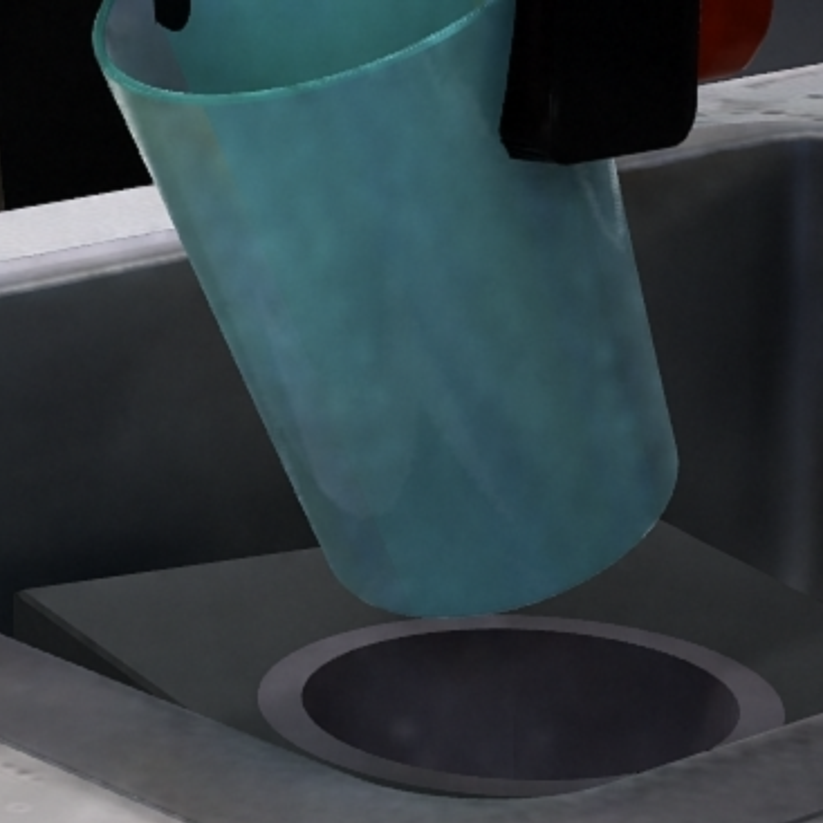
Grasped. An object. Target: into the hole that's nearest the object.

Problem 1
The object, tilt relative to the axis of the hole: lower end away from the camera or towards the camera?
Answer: Away
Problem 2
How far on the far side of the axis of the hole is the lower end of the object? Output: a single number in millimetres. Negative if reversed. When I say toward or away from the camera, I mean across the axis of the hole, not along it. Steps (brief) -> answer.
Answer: Lower end at (503, 509), hole at (520, 700)
Gap along the axis ≈ 18.8 mm
Pushed straight in, it lands at (498, 678)
Its miss has a component of 21.1 px away from the camera
Scale that way ≈ 3.2 px/mm
Offset = 21.1 / 3.2 = 6.6 mm
=> 6.6
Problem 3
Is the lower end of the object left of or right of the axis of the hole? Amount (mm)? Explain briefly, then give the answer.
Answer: Lower end at (503, 509), hole at (520, 700)
Gap along the axis ≈ 18.8 mm
Pushed straight in, it lands at (498, 678)
Its miss has a component of 22.5 px left
Scale that way ≈ 9.53 px/mm
Offset = 22.5 / 9.53 = 2.4 mm
=> Left, 2.4 mm
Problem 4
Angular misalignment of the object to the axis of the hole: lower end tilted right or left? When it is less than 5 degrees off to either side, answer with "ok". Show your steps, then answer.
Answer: Lower end at (503, 509)
50 mm back along its center line: (363, 107)
If it were straight, that would be at (517, 37)
The difference has a component of 148.3 px left
At about 10.03 px/mm, that's 148.3 / 10.03 = 14.8 mm
Its back end leans asin(14.8 / 50) = 17° that way, so its lower end points right
=> Right
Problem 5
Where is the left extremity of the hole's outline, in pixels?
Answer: (298, 693)
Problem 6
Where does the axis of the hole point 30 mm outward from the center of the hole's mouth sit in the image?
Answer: (528, 424)
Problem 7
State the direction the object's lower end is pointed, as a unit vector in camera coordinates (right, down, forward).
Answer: [0.31, 0.79, 0.52]
